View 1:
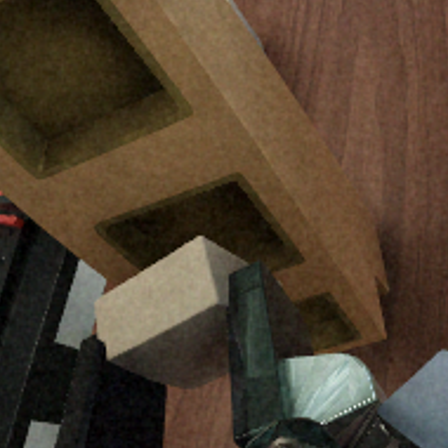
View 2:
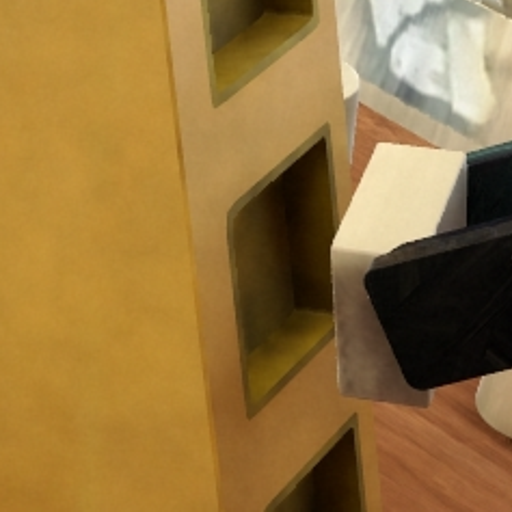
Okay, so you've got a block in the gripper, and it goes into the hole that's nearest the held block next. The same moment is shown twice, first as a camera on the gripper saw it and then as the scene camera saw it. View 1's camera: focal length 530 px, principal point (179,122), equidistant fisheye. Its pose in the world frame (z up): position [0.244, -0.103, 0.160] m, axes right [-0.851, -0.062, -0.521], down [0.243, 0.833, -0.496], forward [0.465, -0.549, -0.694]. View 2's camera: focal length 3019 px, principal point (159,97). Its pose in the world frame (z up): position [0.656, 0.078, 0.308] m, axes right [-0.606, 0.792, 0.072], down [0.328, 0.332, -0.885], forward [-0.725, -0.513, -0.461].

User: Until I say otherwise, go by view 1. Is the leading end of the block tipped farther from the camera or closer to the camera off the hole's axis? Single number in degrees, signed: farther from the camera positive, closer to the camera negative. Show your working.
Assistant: If it were straight, the block would be seen about 60° from end-on
It's seen about 60° from end-on
Its rear end leans 60 - 60 = 0°
Answer: 0
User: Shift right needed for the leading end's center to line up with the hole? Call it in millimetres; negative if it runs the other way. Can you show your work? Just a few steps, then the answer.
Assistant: Leading end at (188,293), hole at (201,246)
Gap along the axis ≈ 13.2 mm
Pushed straight in, it lands at (190,242)
Its miss has a component of 11.6 px left
Scale that way ≈ 4.43 px/mm
Offset = 11.6 / 4.43 = 2.6 mm
Answer: 2.6
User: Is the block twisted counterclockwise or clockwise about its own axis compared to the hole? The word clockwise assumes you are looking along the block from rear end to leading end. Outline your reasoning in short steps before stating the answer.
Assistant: Across its leading end, its midline runs from (137,321) to (245,259)
Matched to the hole, that would run from (130,318) to (251,264)
So it's rolled about 9° counterclockwise
Answer: Counterclockwise
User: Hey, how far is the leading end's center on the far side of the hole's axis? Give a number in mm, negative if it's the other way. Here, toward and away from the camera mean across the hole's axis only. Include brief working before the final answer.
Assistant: View 1: leading end at (188,293), hole at (201,246)
View 2: leading end at (357,268), hole at (288,269)
Let g be the gap along the axis, d the offset away from view 1's camera, and s the offset to the right in view 1
s ≈ -2.6 mm
In view 1 it looks 10.0 mm out along the axis: 0.82 g + 0.57 d + 0.01 s = 10.0
In view 2 it looks -1.5 mm across the axis (down is positive): 1.0 d + 0.05 s = -1.5
Solving: g = 13.2 mm, d = -1.4 mm
Answer: -1.4
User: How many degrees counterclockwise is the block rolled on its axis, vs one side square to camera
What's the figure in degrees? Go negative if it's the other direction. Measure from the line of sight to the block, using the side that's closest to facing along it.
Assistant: 34
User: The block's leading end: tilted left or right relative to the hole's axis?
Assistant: Left
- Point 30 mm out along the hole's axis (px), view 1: (199,369)
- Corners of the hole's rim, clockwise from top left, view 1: (99,228), (235,180), (297,260), (176,295)
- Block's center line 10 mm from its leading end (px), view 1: (197,334)
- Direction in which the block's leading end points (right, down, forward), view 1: [-0.16, -0.64, 0.75]
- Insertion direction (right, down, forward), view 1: [0.04, -0.67, 0.75]
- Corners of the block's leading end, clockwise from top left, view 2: (377,139), (384,288), (337,399), (328,246)
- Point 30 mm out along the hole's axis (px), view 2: (460,291)
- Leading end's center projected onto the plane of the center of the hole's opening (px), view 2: (283,259)
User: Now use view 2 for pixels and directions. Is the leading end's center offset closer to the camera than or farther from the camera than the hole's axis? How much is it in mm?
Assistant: 2.5 mm closer
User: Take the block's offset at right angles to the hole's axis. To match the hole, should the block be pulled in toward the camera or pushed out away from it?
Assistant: Pushed out
